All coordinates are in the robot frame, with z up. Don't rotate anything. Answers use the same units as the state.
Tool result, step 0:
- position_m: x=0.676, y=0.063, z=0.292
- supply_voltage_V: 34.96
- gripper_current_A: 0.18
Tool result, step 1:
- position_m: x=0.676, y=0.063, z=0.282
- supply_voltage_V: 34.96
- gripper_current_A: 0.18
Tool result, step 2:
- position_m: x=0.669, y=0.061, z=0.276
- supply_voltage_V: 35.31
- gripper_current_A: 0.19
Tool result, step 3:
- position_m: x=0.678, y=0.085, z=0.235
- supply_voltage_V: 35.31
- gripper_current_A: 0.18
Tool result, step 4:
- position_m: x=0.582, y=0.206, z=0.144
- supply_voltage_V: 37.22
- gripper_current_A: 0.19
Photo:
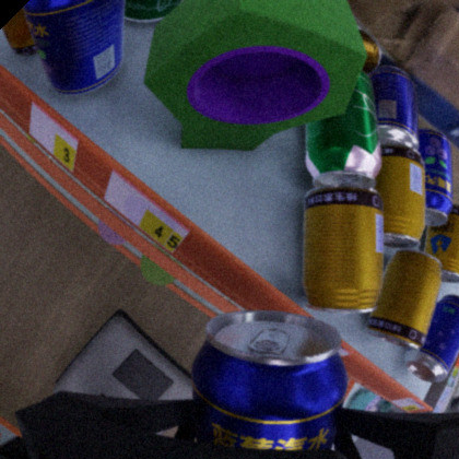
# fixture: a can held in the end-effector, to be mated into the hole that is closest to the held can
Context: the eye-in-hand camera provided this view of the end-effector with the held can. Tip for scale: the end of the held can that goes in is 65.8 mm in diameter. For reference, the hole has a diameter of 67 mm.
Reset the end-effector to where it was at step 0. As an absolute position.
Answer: x=0.676, y=0.063, z=0.292

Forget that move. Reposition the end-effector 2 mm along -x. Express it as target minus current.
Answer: x=-0.002, y=0.000, z=0.000
